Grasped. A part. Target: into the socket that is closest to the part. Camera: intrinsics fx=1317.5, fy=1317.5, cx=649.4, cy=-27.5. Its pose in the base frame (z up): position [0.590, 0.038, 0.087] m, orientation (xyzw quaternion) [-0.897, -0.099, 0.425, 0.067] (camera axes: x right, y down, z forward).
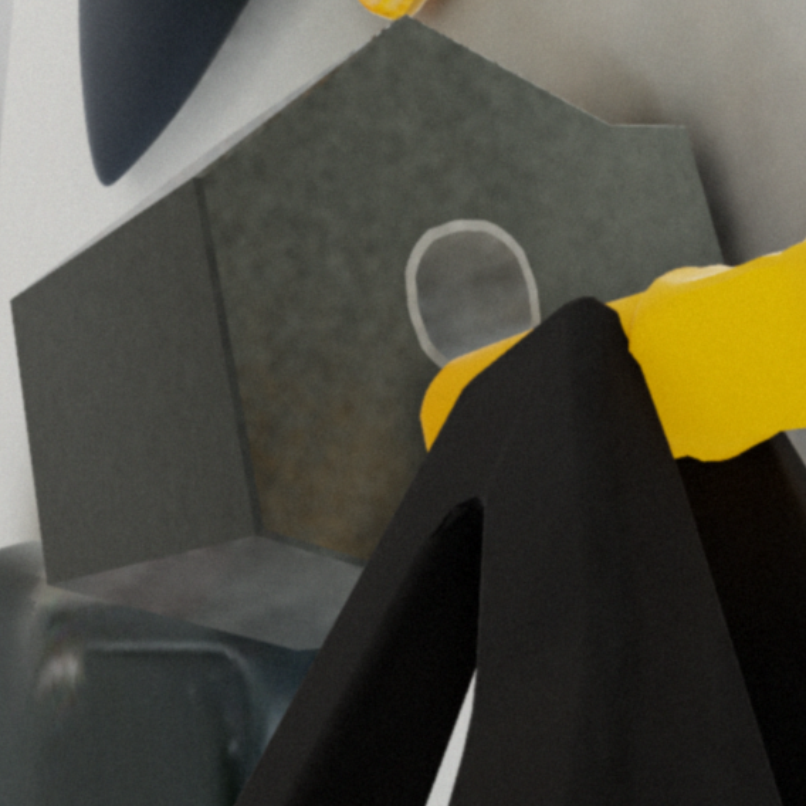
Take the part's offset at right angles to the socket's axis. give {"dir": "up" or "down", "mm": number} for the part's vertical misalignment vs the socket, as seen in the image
{"dir": "down", "mm": 10.5}
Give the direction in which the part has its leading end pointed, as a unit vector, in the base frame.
[-0.87, -0.49, -0.06]
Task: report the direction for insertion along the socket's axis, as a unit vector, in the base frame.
[-0.86, -0.51, 0.00]
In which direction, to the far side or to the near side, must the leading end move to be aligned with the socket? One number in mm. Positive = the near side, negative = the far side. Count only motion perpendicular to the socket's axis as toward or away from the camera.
-14.2
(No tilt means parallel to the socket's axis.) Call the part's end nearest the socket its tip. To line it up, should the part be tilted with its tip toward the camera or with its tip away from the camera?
Tilt it 4° with its tip toward the camera.
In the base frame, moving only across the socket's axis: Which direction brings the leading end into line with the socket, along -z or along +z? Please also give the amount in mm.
-z, 10.5 mm
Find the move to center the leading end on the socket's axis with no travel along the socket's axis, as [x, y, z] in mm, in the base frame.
[-7.2, 12.2, -10.5]
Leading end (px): [470, 425]
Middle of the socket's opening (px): [475, 297]
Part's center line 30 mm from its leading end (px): [696, 363]
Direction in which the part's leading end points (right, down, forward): [-0.60, 0.38, 0.70]
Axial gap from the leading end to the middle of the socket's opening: 13.4 mm
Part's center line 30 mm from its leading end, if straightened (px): [716, 353]
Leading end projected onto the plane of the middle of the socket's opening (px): [386, 449]
